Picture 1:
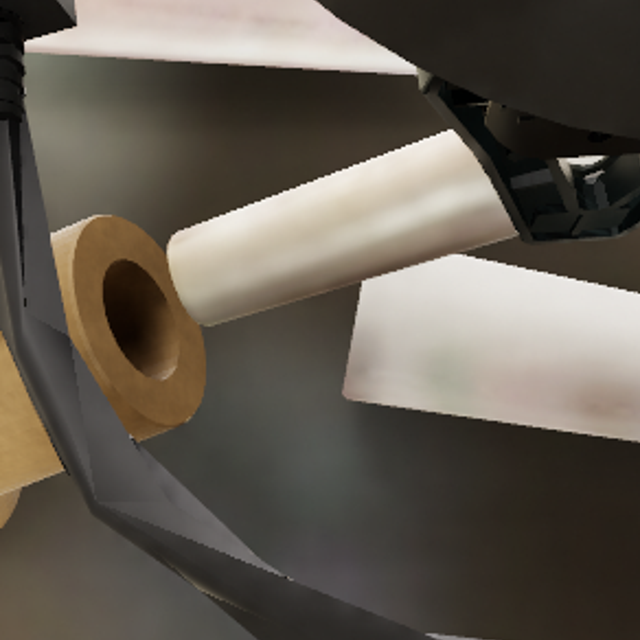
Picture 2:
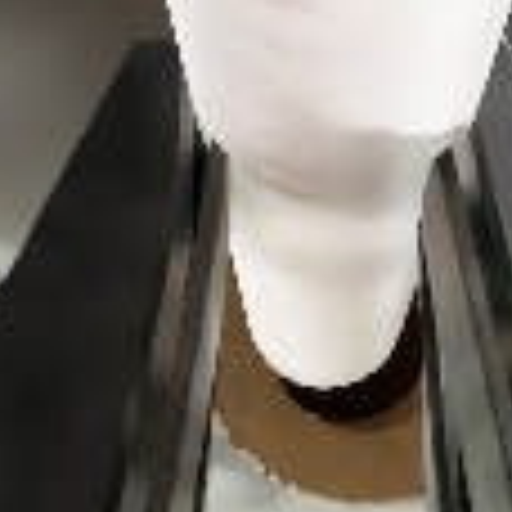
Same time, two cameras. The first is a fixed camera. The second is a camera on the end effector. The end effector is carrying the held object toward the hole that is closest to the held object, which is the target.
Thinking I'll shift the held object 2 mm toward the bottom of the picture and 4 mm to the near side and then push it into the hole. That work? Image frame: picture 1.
No. Swing the held object's back end 3.5° toward the top of the picture and 12.0° to the near side, pivoting on its leading end. Then make that move, and slide it straight in.
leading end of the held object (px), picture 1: (186, 281)
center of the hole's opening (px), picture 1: (141, 319)
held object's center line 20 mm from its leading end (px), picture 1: (325, 235)
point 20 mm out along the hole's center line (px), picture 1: (265, 268)
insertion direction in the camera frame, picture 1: [-0.87, 0.33, 0.38]
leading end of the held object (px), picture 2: (325, 314)
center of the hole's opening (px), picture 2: (364, 336)
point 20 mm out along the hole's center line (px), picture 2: (382, 337)
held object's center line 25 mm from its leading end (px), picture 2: (328, 244)
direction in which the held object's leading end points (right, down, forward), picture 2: [-0.05, 0.23, 0.97]
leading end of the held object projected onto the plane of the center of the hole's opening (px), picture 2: (321, 315)
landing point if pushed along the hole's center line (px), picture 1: (146, 297)
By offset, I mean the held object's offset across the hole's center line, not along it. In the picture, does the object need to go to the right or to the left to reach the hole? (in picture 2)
It needs to go to the right.
